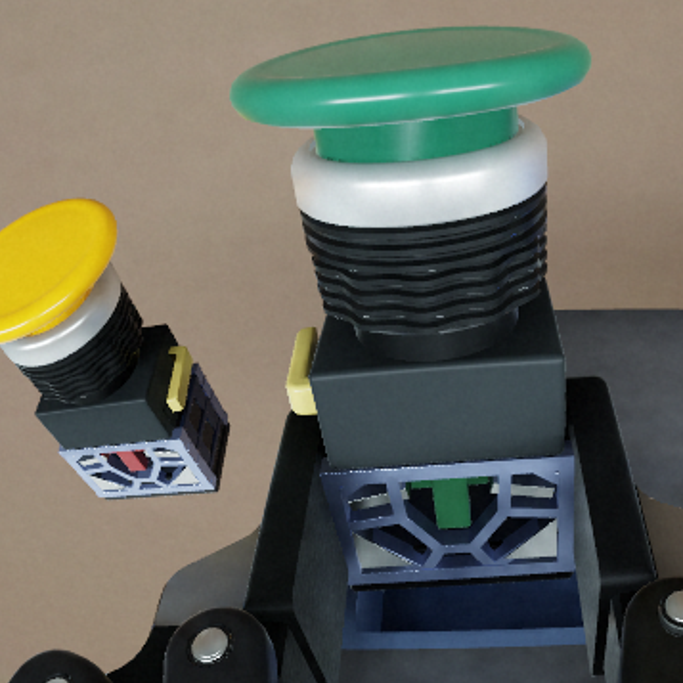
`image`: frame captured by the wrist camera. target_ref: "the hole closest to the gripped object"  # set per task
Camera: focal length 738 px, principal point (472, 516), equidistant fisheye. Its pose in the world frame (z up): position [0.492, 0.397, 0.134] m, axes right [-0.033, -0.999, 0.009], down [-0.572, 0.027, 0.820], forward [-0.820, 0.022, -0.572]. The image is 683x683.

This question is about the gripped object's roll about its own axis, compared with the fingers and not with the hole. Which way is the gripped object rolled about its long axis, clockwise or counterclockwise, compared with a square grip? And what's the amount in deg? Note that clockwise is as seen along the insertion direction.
0°
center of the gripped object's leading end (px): (460, 538)
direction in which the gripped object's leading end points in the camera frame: [0.07, 0.71, 0.70]

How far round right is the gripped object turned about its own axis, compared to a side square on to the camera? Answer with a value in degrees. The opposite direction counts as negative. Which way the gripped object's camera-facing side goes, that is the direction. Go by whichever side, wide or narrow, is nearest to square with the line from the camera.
-4

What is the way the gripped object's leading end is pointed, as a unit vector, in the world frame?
[-0.98, -0.03, 0.19]

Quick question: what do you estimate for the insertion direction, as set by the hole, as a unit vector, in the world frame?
[-1.00, -0.02, 0.00]

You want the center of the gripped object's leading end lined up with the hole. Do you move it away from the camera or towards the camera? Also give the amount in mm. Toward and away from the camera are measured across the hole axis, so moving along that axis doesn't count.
towards, 0.3 mm

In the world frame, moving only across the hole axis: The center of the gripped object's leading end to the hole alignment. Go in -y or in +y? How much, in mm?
-y, 2.5 mm

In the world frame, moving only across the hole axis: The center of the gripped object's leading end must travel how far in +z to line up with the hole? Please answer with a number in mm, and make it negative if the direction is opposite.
0.1

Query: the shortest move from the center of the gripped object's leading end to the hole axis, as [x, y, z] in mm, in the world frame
[0.1, -2.5, 0.1]
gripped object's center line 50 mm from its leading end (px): (429, 256)

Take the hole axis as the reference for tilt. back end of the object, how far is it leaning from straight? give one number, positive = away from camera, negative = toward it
+11°

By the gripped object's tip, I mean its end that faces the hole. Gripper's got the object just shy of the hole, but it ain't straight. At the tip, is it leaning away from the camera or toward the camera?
Toward
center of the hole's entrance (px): (477, 555)

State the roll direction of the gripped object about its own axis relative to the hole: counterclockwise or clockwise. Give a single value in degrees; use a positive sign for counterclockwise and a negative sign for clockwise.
2
